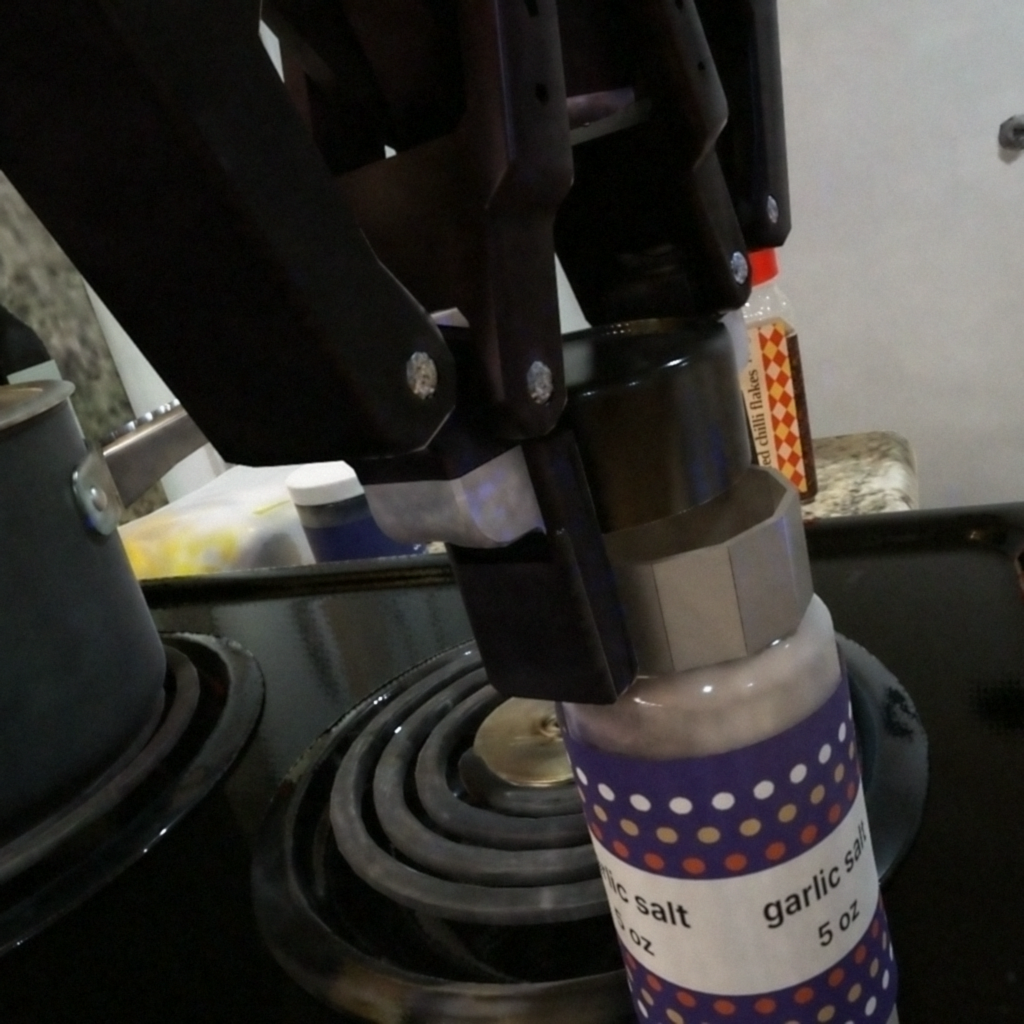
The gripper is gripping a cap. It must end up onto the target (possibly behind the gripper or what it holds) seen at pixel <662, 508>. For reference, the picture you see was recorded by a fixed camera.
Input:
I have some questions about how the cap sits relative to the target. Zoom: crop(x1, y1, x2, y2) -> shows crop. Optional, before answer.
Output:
crop(320, 170, 900, 750)
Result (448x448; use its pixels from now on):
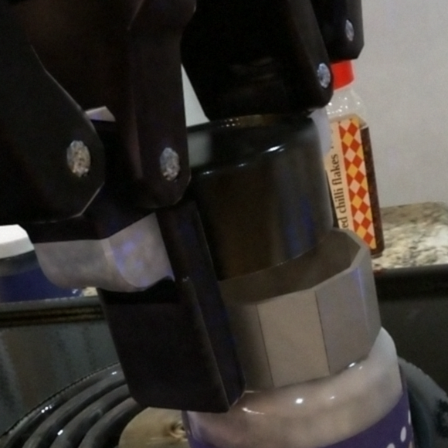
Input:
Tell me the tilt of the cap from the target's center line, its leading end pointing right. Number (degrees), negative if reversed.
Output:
-0.5
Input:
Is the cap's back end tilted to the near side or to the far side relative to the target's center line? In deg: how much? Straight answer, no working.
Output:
0.9 degrees to the near side
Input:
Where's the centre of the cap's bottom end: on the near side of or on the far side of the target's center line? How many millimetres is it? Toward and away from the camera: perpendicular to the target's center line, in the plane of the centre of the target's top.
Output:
2.4 mm to the far side
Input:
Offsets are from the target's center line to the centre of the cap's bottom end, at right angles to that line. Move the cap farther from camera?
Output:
No
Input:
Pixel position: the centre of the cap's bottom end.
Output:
[217, 245]
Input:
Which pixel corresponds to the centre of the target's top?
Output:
[264, 261]
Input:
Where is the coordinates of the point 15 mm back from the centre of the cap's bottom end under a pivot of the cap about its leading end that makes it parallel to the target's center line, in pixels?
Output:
[201, 172]
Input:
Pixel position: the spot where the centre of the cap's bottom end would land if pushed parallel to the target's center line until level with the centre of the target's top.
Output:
[222, 266]
